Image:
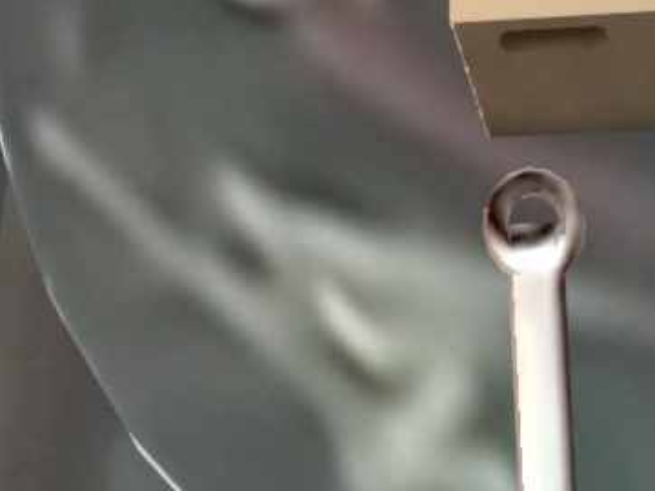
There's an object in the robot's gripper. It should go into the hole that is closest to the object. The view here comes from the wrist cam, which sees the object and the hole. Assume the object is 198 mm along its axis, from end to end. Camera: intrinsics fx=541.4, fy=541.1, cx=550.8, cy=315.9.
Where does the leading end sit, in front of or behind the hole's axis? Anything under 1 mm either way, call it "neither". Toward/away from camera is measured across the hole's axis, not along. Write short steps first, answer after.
Leading end at (530, 167), hole at (553, 39)
Gap along the axis ≈ 29.2 mm
Pushed straight in, it lands at (527, 63)
Its miss has a component of 23.5 px away from the viewer
Scale that way ≈ 2.51 px/mm
Offset = 23.5 / 2.51 = 9.4 mm
Final answer: Behind
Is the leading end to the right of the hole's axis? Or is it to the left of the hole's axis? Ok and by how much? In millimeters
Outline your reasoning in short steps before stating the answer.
Leading end at (530, 167), hole at (553, 39)
Gap along the axis ≈ 29.2 mm
Pushed straight in, it lands at (527, 63)
Its miss has a component of 26.2 px to the left
Scale that way ≈ 3.9 px/mm
Offset = 26.2 / 3.9 = 6.7 mm
Final answer: Left, 6.7 mm
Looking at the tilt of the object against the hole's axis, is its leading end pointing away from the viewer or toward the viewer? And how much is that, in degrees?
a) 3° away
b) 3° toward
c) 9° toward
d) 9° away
c
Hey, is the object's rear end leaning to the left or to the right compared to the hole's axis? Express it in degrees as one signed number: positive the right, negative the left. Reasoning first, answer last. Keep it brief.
Leading end at (530, 167)
50 mm back along its center line: (539, 362)
If it were straight, that would be at (535, 362)
The difference has a component of 3.6 px to the right
At about 4.03 px/mm, that's 3.6 / 4.03 = 0.9 mm
Its rear end leans asin(0.9 / 50) = 1° that way, so its leading end points to the left
Final answer: 1
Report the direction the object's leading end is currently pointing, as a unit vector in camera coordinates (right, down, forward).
[-0.05, -1.00, 0.01]
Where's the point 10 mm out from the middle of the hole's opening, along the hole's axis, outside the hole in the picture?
(554, 76)
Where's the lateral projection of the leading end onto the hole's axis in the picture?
(556, 149)
